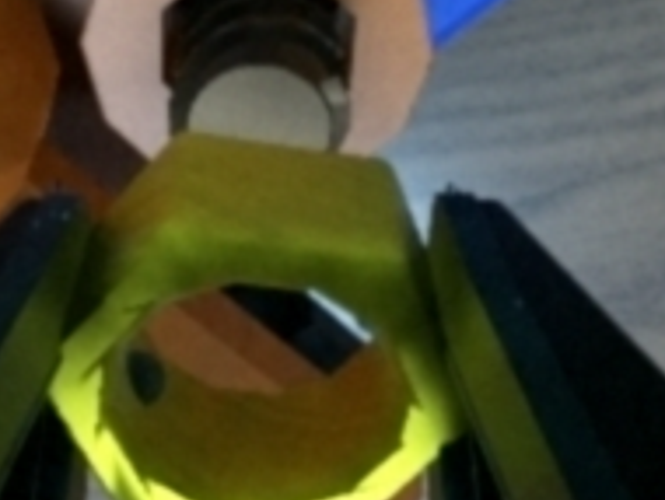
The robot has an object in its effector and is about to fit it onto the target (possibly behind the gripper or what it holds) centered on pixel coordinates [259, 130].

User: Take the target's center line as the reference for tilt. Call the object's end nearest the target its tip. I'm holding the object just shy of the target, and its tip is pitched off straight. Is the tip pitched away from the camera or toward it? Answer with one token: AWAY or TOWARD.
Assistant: AWAY
